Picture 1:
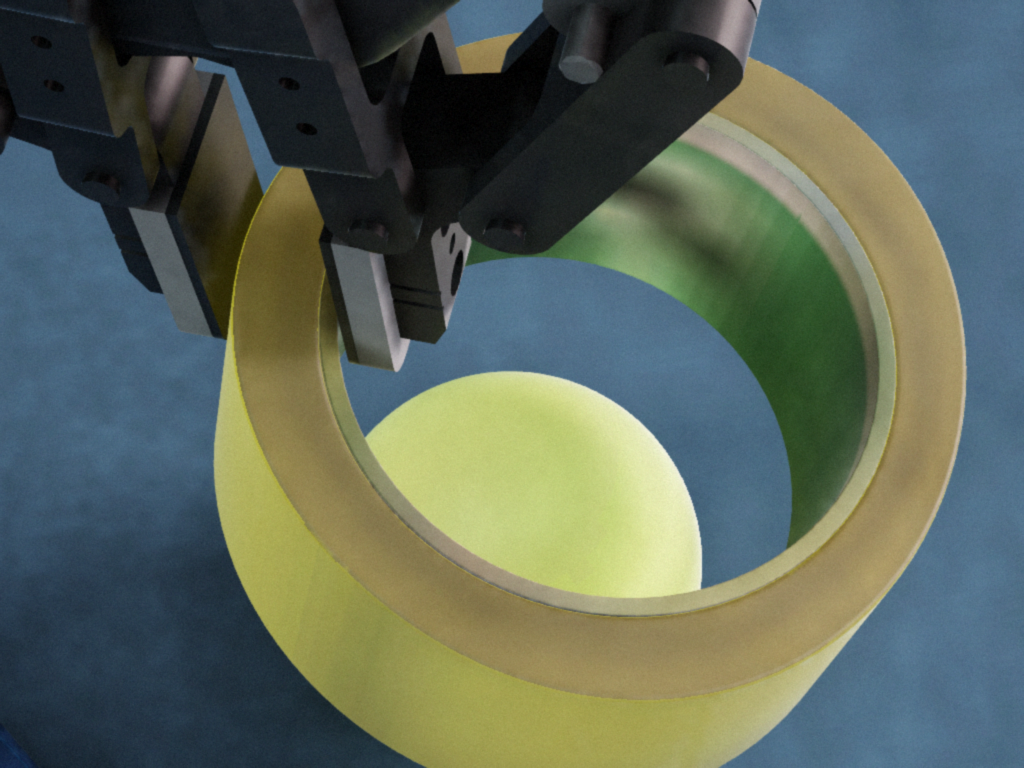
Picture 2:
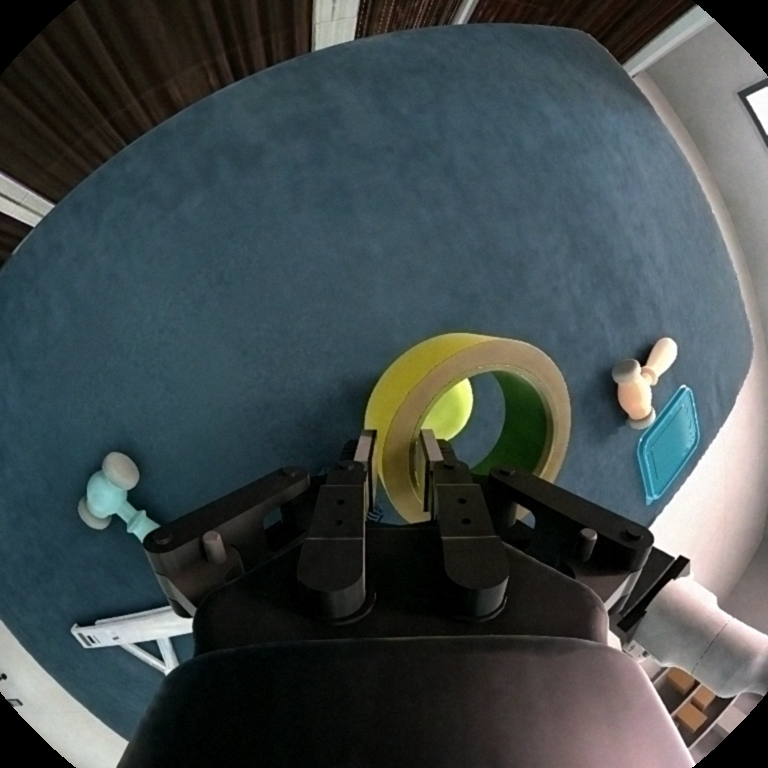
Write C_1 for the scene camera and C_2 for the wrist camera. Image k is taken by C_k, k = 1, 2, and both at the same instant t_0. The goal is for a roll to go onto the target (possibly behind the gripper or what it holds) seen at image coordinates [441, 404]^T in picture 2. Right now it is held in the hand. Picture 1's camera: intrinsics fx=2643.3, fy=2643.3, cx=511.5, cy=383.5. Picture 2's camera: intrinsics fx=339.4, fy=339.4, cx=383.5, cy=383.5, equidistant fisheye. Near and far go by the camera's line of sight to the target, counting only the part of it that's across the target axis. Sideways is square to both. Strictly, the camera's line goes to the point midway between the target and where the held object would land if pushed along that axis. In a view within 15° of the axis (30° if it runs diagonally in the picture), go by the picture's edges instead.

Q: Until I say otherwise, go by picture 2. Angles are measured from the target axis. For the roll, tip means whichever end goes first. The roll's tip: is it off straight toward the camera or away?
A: Toward, by 5°.
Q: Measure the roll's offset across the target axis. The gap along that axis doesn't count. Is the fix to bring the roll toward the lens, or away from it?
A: Toward the lens, 4.9 mm.
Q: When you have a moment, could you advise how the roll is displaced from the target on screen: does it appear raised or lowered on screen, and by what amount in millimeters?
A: Lowered, 6.1 mm
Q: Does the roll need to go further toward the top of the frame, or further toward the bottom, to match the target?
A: Further toward the top
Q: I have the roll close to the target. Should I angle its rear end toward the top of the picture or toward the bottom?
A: Top
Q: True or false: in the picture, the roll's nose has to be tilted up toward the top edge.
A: False
